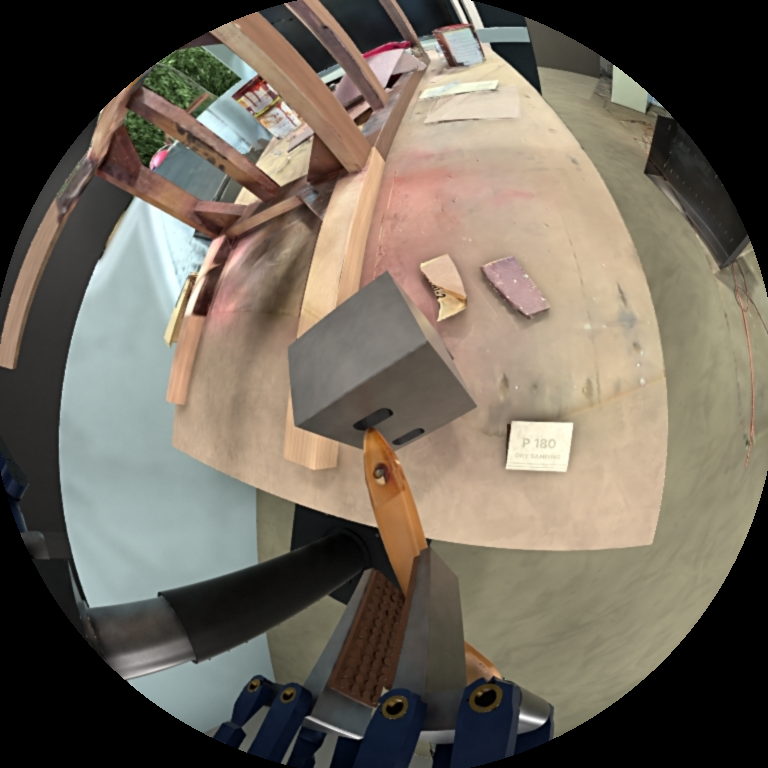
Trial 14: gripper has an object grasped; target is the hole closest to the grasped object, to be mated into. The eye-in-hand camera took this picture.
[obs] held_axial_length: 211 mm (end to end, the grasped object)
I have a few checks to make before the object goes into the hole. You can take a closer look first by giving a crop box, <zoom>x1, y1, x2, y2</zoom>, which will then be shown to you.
<zoom>280, 370, 450, 540</zoom>
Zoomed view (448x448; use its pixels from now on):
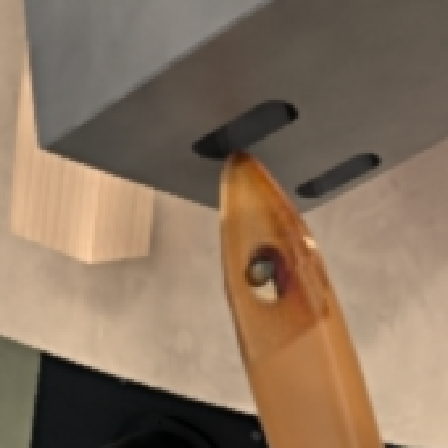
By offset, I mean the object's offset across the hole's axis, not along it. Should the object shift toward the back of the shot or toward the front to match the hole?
Toward the front
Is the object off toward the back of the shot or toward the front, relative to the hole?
Toward the back
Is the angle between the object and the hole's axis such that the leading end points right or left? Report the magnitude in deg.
0°
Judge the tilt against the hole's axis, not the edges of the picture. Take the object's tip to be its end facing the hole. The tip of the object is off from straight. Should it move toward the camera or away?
toward
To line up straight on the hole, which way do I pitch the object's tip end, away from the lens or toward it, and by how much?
Toward the lens, 13°
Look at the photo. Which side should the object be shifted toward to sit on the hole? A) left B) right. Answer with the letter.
B
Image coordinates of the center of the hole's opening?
(245, 131)
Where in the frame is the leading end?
(237, 152)
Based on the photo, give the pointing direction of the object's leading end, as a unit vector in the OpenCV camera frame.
[-0.25, -0.63, 0.73]
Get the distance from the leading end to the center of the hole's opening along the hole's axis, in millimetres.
1.7
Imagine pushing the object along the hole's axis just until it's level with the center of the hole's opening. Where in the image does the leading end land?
(235, 145)
